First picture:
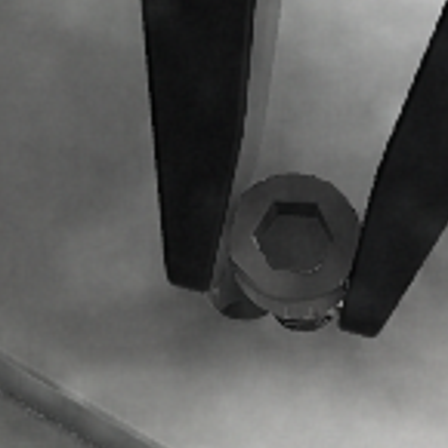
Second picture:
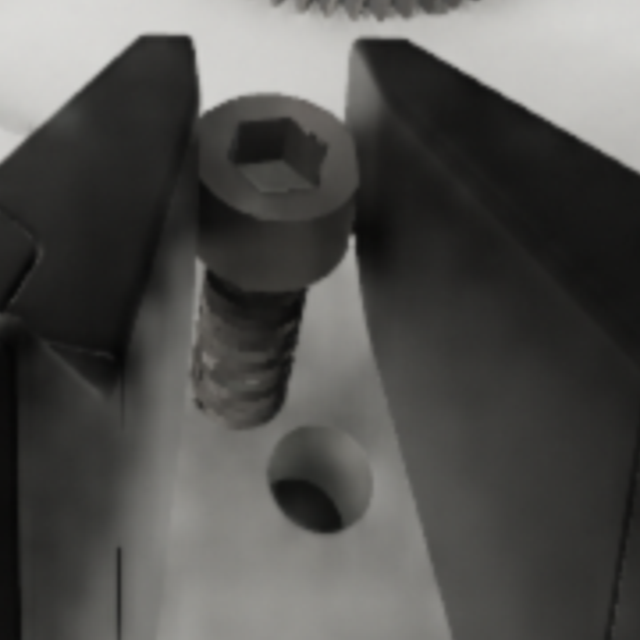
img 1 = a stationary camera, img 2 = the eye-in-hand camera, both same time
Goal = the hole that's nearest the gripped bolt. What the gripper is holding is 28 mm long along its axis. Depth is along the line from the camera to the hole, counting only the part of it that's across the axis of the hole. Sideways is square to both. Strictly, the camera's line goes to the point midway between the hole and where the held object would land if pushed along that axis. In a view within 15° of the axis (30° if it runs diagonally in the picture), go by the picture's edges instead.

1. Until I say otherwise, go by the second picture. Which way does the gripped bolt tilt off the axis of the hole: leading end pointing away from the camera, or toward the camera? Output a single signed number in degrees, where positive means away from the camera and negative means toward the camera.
-11
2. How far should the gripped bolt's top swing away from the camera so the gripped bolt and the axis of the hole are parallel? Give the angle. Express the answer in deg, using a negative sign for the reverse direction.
-11
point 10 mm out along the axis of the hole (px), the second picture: (341, 435)
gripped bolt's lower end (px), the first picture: (304, 298)
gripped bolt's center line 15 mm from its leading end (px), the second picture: (257, 271)
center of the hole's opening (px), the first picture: (244, 285)
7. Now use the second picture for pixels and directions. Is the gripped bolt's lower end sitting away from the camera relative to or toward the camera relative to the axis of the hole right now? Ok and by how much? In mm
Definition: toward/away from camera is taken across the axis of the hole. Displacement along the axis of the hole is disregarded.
0 mm
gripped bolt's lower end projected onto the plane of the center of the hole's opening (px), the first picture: (304, 330)
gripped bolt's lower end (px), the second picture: (237, 386)
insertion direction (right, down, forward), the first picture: [-0.16, 0.35, 0.92]
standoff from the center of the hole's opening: 9 mm
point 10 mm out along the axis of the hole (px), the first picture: (241, 248)
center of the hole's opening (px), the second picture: (321, 477)
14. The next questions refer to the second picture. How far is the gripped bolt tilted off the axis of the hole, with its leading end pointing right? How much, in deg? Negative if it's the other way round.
6
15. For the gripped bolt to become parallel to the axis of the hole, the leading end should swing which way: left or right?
left
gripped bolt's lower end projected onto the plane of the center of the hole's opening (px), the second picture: (224, 427)
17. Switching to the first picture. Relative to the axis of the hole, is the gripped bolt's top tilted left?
yes
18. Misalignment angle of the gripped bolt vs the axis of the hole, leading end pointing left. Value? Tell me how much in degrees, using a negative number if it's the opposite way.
-3
